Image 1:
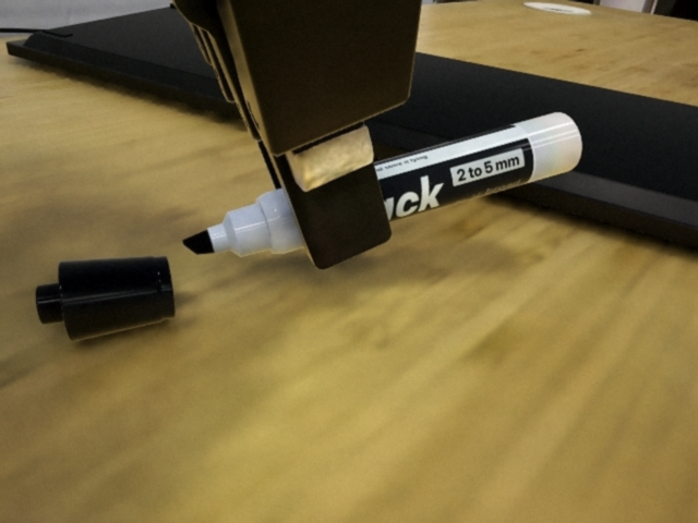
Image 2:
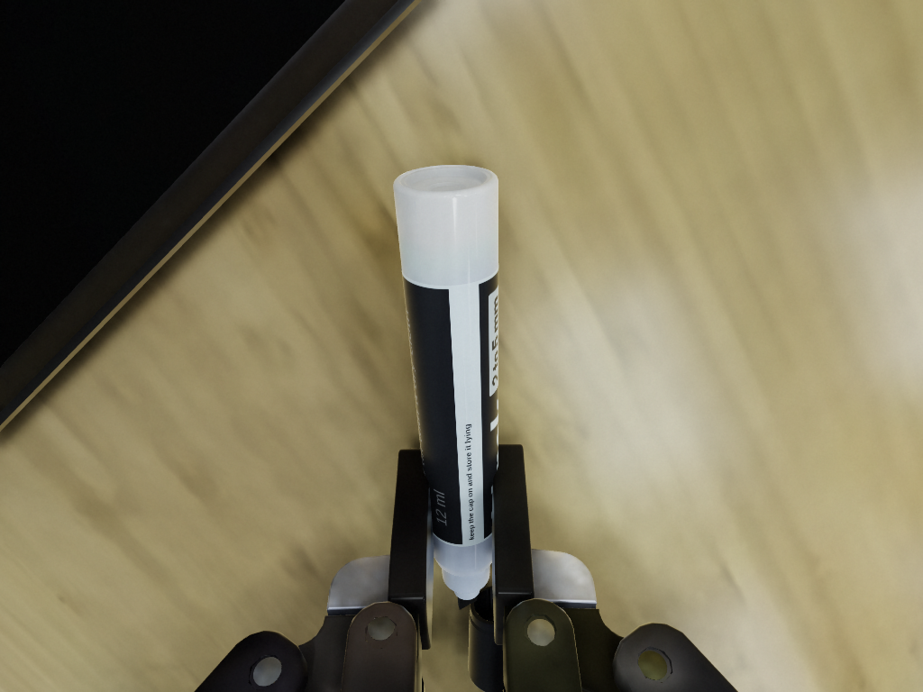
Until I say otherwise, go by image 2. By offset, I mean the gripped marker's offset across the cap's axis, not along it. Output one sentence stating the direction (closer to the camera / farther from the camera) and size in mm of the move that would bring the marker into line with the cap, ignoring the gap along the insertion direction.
Move it 5 mm farther from the camera.
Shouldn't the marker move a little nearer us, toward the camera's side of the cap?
No
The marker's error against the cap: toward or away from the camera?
Toward
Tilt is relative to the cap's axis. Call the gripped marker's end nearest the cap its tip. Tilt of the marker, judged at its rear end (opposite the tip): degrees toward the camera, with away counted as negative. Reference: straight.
11°
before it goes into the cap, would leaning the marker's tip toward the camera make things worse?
no
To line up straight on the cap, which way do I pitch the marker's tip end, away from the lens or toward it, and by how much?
Toward the lens, 11°
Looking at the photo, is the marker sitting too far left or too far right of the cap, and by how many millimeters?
Too far left, 9 mm
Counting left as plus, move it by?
-9 mm
